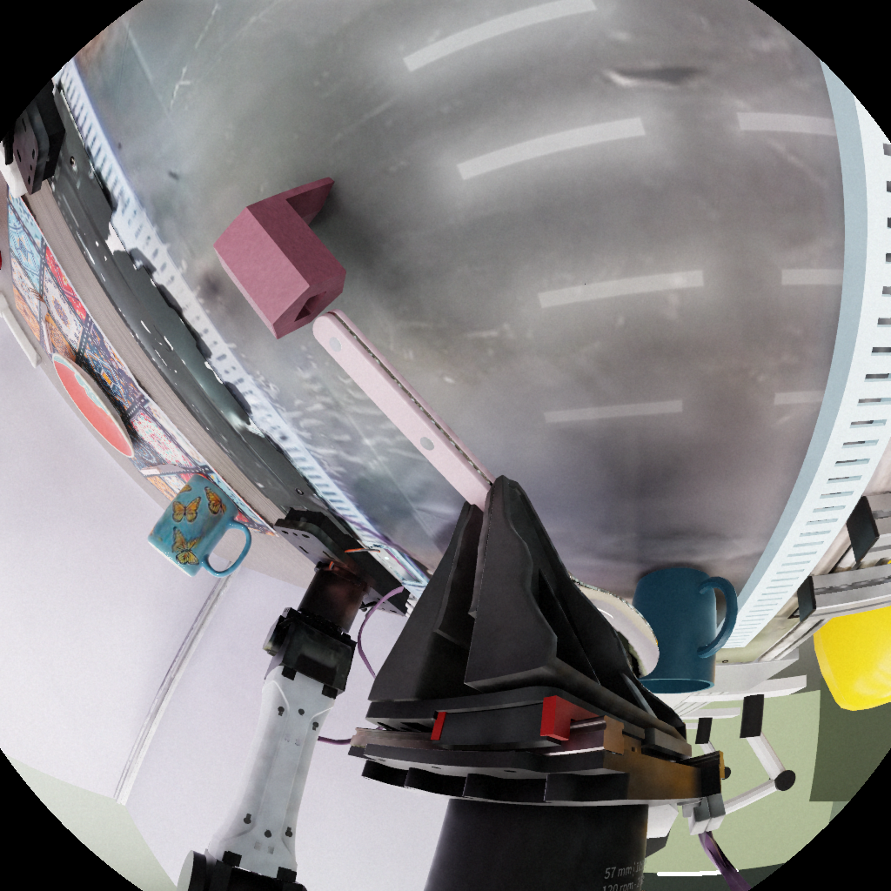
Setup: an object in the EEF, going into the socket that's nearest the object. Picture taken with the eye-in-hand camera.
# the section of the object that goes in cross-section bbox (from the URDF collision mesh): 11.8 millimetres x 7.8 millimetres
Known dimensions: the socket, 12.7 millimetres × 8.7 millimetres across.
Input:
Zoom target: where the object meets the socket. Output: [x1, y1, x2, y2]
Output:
[270, 270, 410, 410]
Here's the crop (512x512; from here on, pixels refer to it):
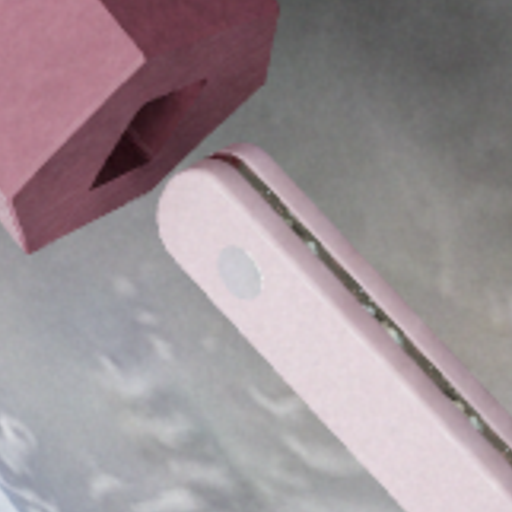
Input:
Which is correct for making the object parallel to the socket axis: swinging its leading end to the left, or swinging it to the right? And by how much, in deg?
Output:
3° right
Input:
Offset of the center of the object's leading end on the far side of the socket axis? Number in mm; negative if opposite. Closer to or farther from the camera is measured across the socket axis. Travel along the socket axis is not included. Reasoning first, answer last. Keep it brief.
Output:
Leading end at (189, 172), socket at (147, 134)
Gap along the axis ≈ 2.8 mm
Pushed straight in, it lands at (171, 150)
Its miss has a component of 27.9 px further from the camera
Scale that way ≈ 3.1 px/mm
Offset = 27.9 / 3.1 = 9.0 mm
So: 9.0
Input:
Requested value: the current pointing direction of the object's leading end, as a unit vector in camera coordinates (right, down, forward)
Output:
[-0.67, -0.73, -0.17]
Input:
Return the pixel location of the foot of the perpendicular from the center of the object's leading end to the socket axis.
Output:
(166, 157)
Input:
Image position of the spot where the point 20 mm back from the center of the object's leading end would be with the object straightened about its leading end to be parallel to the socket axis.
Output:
(318, 332)
